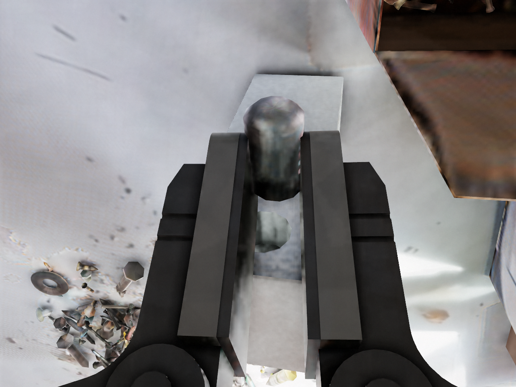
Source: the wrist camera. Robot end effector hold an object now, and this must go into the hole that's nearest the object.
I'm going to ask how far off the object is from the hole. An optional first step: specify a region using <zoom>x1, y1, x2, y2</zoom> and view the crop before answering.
<zoom>150, 50, 410, 310</zoom>
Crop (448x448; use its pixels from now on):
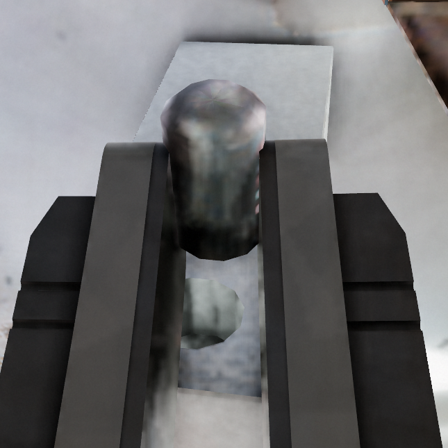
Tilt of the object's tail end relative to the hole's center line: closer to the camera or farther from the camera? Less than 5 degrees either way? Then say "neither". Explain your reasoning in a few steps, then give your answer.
If it were straight, the object would be seen about 52° from end-on
It's seen about 45° from end-on
Its tail end leans 52 - 45 = 7° closer to the camera, so its leading end points farther from the camera
Final answer: Closer
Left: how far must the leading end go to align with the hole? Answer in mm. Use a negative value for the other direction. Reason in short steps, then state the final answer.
Leading end at (219, 227), hole at (193, 311)
Gap along the axis ≈ 12.8 mm
Pushed straight in, it lands at (221, 310)
Its miss has a component of 28.9 px right
Scale that way ≈ 8.12 px/mm
Offset = 28.9 / 8.12 = 3.6 mm
Final answer: 3.6
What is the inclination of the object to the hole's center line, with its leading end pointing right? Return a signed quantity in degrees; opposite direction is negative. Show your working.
Leading end at (219, 227)
10 mm back along its center line: (215, 158)
If it were straight, that would be at (216, 151)
The difference has a component of 1.4 px left
At about 9.7 px/mm, that's 1.4 / 9.7 = 0.1 mm
Its tail end leans asin(0.1 / 10) = 1° that way, so its leading end points right
Final answer: 1
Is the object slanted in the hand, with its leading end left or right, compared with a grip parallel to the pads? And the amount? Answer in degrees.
0 degrees
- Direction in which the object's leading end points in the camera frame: [0.07, 0.69, 0.72]
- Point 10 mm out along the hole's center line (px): (188, 248)
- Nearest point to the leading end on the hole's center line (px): (187, 229)
